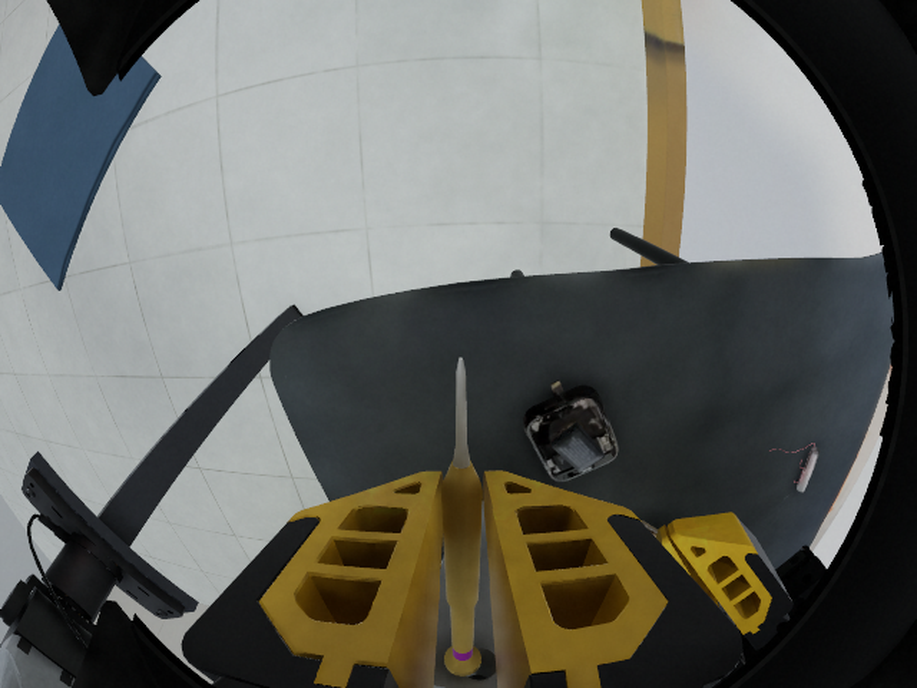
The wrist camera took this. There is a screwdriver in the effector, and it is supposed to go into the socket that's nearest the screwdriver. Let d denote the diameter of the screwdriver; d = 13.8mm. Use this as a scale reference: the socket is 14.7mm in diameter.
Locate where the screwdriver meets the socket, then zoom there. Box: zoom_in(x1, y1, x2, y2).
zoom_in(410, 538, 560, 688)
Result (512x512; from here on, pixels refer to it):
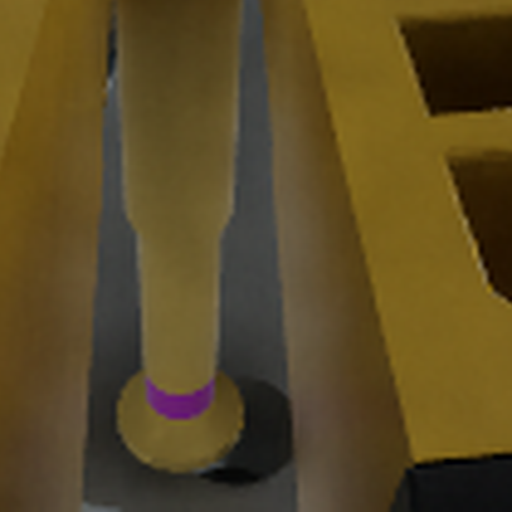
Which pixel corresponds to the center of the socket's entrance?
(236, 430)
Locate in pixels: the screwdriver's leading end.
(180, 423)
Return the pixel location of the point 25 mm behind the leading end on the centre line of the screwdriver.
(179, 327)
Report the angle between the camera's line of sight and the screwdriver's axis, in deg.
25
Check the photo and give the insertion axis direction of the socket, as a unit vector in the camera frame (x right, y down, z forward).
[0.01, 0.91, 0.42]
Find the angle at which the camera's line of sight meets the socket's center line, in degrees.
20
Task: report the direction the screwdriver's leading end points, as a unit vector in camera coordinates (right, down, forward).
[0.01, 0.94, 0.35]
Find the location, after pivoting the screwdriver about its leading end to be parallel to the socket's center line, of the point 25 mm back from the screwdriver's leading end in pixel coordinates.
(179, 343)
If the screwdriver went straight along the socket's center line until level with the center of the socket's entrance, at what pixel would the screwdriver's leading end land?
(180, 432)
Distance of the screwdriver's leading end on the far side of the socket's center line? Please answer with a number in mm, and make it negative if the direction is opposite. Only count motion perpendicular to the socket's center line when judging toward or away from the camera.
-1
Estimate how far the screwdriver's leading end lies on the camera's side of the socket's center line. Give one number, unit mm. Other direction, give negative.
1
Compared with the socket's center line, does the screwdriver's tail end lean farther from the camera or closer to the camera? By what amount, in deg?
4° farther
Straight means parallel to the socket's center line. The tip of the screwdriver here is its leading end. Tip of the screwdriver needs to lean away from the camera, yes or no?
Yes
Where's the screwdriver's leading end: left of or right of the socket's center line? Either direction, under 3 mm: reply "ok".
left
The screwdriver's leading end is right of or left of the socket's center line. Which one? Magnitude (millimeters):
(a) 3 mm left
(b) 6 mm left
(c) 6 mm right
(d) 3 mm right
b
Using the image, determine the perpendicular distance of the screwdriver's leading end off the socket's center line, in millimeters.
6
